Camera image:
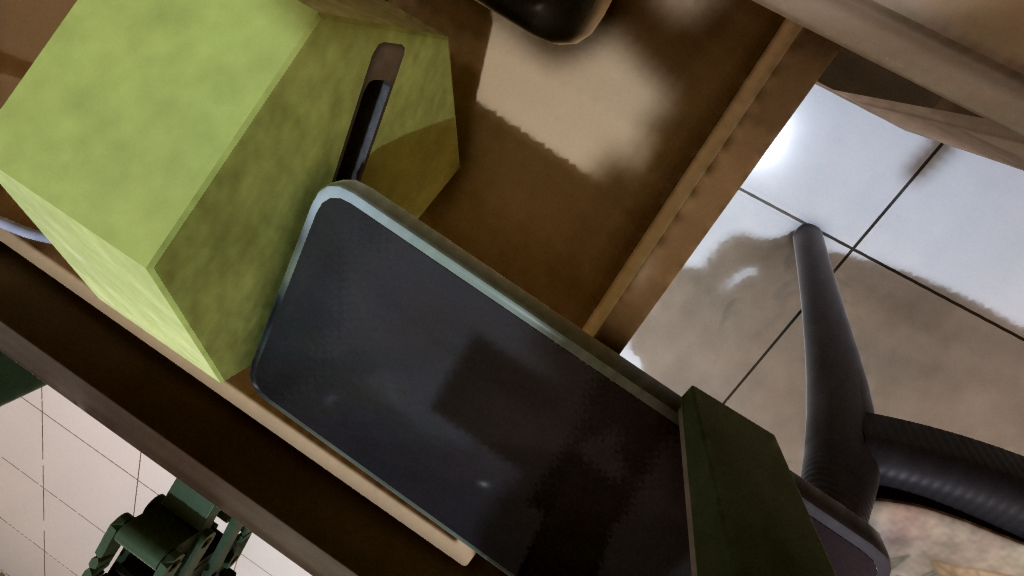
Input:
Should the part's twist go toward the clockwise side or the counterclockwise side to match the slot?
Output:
counterclockwise

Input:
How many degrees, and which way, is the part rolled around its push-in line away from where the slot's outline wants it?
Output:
1.6° clockwise.

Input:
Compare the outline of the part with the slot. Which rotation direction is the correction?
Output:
Counterclockwise

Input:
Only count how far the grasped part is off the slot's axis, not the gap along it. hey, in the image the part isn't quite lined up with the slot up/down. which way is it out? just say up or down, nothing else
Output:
down

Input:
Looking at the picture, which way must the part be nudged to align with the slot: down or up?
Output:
Up

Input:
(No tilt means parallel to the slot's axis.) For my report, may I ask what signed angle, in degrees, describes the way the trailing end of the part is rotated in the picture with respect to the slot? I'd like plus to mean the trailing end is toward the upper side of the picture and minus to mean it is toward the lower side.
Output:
-1.8°

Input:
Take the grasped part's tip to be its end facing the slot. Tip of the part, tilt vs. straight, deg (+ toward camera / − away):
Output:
2.7°

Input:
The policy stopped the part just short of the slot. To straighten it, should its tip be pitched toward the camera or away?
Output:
Its tip should be pitched away from the camera.

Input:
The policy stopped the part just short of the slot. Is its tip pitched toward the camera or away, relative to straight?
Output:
Its tip is pitched toward the camera.

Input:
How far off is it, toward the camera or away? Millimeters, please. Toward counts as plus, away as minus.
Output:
+3 mm

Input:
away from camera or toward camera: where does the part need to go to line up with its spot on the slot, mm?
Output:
away from camera, 3 mm
